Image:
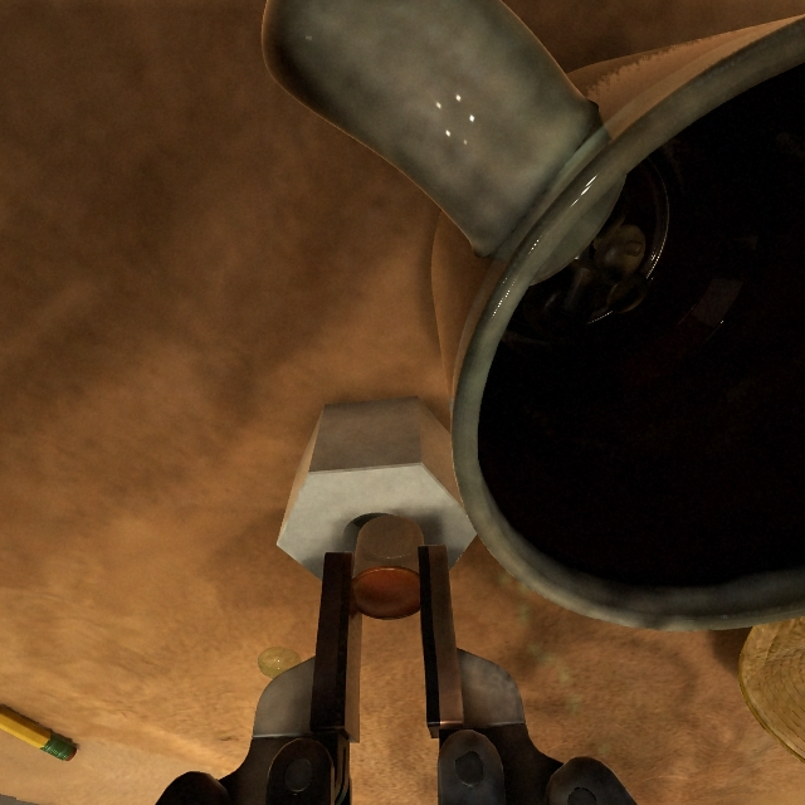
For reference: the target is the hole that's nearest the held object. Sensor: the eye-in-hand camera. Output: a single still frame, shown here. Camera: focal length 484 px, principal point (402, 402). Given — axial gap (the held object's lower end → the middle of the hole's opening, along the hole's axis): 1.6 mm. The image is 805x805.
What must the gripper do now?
Move the held object 4 mm left and 2 mm away from the camera. Then slide it straight in.
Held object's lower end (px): (390, 536)
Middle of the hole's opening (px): (377, 538)
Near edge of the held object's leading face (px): (391, 513)
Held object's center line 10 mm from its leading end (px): (389, 566)
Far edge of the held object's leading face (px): (389, 558)
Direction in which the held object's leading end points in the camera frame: [0.00, -0.54, 0.84]
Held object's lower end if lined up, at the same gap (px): (377, 542)
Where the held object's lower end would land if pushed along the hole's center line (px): (390, 532)
